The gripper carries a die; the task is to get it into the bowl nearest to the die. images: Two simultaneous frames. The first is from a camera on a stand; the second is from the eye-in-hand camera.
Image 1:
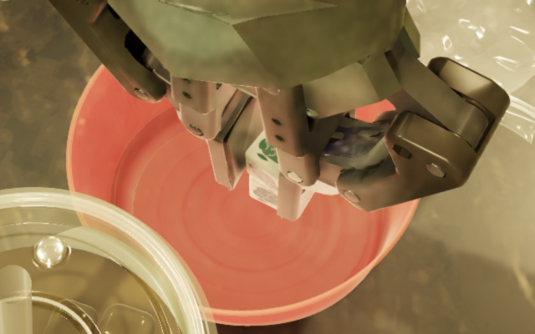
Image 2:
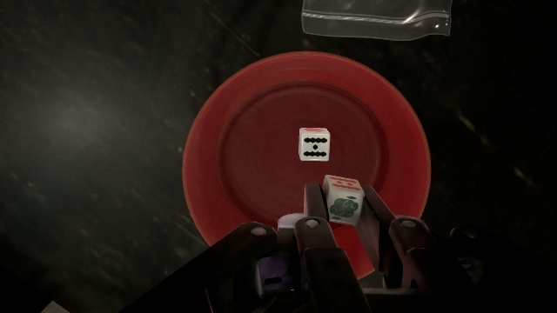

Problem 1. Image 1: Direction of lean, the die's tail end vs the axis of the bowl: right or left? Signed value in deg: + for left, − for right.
1
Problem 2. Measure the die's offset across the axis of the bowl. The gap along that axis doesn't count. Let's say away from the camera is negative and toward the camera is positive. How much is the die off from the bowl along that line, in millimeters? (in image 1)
+11.1 mm
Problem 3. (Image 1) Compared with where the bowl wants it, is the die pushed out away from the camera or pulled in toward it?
Pulled in
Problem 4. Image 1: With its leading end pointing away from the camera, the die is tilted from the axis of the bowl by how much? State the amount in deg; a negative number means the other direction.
5
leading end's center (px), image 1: (280, 168)
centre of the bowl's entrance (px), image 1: (245, 147)
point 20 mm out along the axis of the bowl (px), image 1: (243, 115)
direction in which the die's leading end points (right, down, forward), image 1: [0.03, 0.41, 0.91]
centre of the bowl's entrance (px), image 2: (305, 180)
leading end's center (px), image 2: (338, 192)
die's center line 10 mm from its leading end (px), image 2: (341, 201)
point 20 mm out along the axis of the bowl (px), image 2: (308, 194)
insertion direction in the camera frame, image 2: [0.01, -0.23, 0.97]
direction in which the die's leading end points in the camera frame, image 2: [-0.01, -0.32, 0.95]
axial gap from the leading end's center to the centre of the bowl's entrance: 4.5 mm
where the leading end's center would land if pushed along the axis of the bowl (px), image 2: (336, 189)
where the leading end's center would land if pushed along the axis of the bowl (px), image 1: (280, 175)
